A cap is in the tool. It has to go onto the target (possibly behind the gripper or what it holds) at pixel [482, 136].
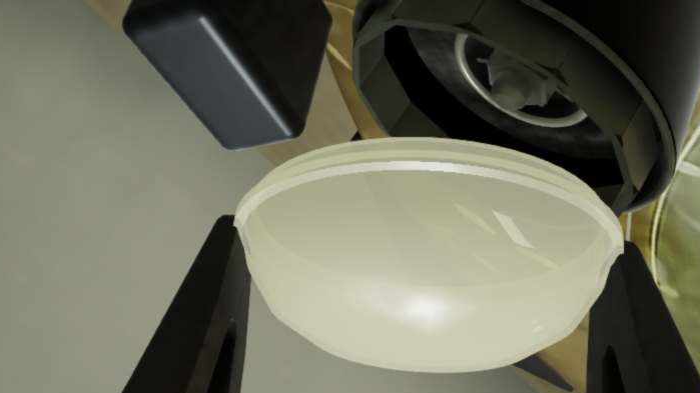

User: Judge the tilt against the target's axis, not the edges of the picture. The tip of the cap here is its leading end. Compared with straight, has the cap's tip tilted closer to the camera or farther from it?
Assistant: Farther from the camera.
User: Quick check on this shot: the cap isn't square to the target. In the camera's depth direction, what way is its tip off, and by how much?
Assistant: Away from the camera, 8°
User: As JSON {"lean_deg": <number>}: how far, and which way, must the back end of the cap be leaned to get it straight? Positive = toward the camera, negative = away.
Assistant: {"lean_deg": -8}
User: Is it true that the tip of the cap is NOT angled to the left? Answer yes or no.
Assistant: no
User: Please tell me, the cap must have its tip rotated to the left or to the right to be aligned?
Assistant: To the right.
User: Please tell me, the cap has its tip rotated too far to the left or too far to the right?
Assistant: Too far to the left.
